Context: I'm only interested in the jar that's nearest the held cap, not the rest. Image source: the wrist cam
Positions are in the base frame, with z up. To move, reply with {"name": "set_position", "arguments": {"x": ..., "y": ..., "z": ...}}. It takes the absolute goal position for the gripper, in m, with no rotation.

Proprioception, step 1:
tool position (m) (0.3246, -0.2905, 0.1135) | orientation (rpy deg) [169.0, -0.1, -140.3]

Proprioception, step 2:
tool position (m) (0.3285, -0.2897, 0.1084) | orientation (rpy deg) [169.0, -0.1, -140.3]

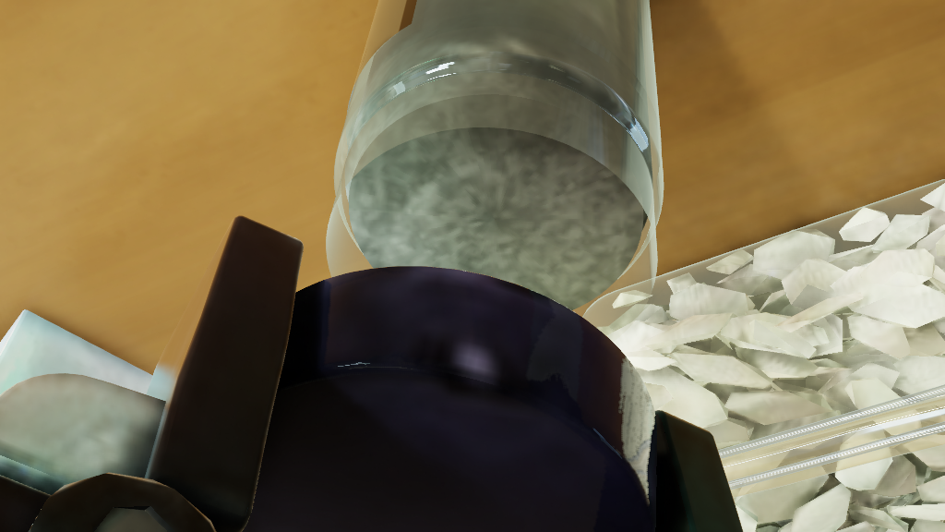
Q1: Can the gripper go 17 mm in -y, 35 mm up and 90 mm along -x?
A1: {"name": "set_position", "arguments": {"x": 0.2385, "y": -0.3067, "z": 0.1434}}
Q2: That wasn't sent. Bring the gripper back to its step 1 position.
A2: {"name": "set_position", "arguments": {"x": 0.3246, "y": -0.2905, "z": 0.1135}}
